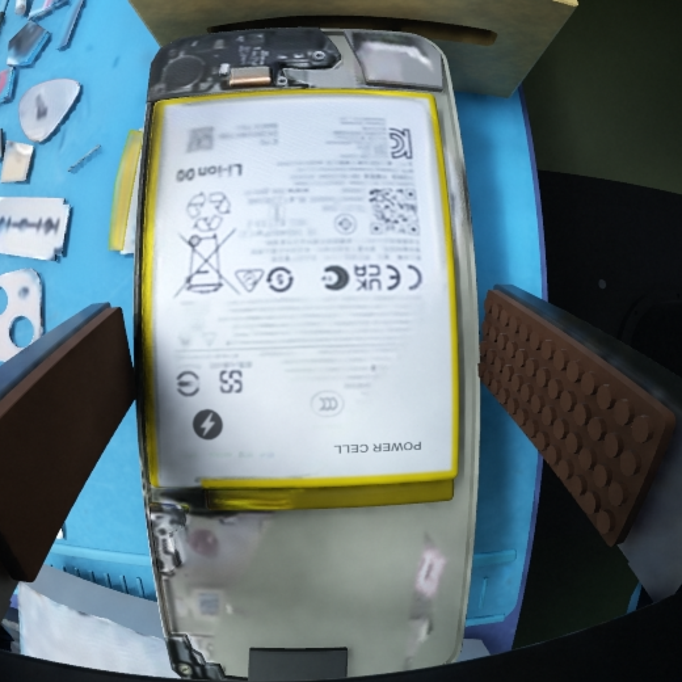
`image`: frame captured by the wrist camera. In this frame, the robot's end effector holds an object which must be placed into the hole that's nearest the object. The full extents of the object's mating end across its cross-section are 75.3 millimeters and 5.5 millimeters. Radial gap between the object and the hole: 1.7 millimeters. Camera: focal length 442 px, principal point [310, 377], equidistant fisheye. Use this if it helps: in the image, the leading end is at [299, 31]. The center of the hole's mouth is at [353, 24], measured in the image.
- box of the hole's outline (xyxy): [209, 15, 496, 45]
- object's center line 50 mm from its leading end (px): [301, 199]
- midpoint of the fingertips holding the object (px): [303, 322]
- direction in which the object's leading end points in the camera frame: [-0.02, -1.00, -0.04]
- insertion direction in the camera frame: [0.02, -0.99, -0.11]
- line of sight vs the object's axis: 47°
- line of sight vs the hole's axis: 51°
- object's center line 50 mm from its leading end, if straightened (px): [294, 204]
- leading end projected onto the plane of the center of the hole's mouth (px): [299, 18]

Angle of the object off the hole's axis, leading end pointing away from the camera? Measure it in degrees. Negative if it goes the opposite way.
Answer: +4

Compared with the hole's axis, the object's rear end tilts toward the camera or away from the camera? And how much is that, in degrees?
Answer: toward, 4°

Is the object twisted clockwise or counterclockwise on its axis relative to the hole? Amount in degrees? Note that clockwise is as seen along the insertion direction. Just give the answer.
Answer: clockwise, 5°

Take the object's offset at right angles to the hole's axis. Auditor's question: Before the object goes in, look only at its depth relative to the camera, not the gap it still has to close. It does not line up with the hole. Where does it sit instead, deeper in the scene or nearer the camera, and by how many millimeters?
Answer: Nearer the camera, 2.7 mm

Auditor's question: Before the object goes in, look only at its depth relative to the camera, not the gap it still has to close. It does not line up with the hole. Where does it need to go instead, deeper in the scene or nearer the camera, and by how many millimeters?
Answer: Deeper in the scene, 2.7 mm
